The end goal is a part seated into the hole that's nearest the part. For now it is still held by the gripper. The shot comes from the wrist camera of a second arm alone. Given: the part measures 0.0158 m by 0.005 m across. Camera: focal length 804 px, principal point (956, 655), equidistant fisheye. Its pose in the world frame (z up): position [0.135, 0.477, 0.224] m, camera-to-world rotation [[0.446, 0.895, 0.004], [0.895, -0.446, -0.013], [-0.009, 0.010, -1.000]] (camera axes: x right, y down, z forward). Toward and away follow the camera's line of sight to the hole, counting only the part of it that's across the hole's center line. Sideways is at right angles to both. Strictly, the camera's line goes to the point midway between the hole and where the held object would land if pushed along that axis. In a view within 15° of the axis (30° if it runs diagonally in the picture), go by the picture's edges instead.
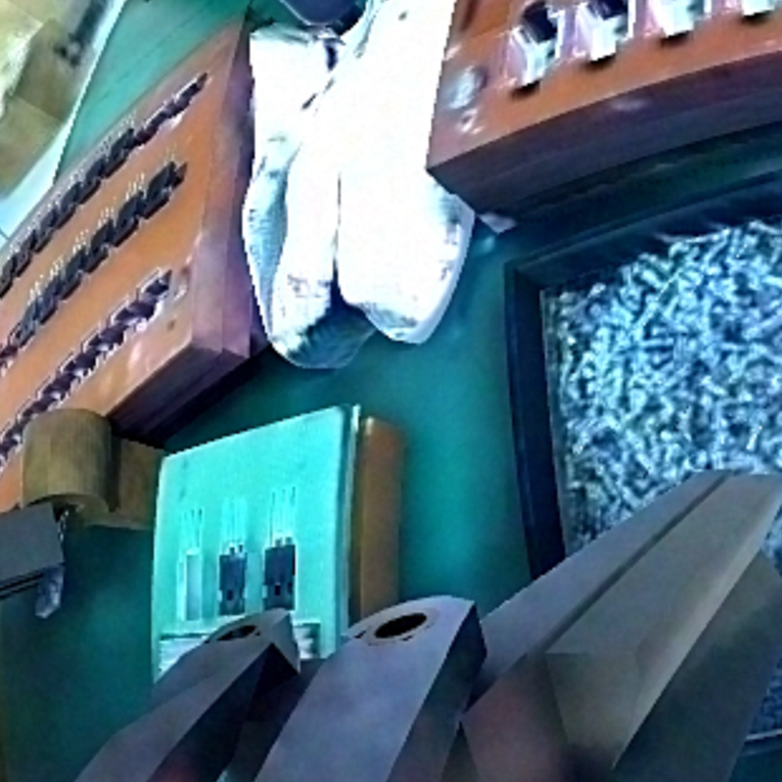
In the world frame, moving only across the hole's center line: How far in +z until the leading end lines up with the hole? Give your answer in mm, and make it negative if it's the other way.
-3.1

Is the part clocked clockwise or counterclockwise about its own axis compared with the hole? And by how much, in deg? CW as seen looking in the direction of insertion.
Hard to tell from this view: probably between 14° clockwise and 21° counterclockwise. A closer look or another angle would help.

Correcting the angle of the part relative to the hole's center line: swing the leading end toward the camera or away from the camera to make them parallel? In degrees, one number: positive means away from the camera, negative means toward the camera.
-4

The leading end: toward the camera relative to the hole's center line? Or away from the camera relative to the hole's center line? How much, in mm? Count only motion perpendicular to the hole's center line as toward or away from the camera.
Hard to tell from this view: probably between 6.0 mm toward and 6.0 mm away. A closer look or another angle would help.

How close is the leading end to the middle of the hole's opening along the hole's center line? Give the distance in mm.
2.7 mm

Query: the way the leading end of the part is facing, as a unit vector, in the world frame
[-0.95, 0.24, -0.21]

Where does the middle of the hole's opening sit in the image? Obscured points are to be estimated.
(64, 513)

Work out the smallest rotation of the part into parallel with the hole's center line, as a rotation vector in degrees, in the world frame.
[3, 12, 2]

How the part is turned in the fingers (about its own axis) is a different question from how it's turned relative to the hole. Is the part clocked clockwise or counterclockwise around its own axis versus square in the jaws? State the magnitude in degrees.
Unclear from this view: somewhere between 26° clockwise and 8° counterclockwise. I'd look again from closer, or from another side.

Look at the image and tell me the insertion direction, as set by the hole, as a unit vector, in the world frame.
[-0.98, 0.21, 0.00]

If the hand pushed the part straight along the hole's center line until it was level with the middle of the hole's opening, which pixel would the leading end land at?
(61, 510)

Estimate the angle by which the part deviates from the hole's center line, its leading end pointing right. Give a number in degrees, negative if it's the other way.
12

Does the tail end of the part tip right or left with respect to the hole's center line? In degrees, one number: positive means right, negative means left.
-12

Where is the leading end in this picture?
(61, 516)

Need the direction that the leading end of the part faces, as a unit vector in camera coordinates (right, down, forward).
[-0.21, -0.96, 0.20]

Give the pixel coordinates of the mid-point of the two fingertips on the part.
(37, 547)
